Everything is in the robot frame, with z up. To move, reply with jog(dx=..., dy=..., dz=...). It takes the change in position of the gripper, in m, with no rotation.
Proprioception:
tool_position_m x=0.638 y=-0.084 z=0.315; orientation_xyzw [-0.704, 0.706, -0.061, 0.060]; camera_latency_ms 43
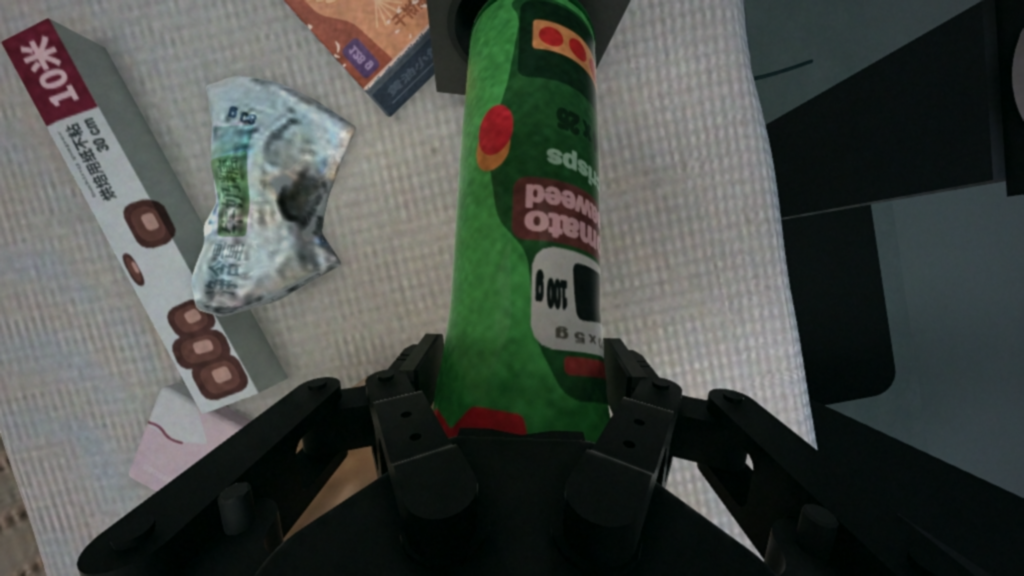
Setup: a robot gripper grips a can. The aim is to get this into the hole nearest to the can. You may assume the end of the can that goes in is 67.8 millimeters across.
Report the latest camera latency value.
43 ms
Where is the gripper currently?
x=0.638 y=-0.084 z=0.315
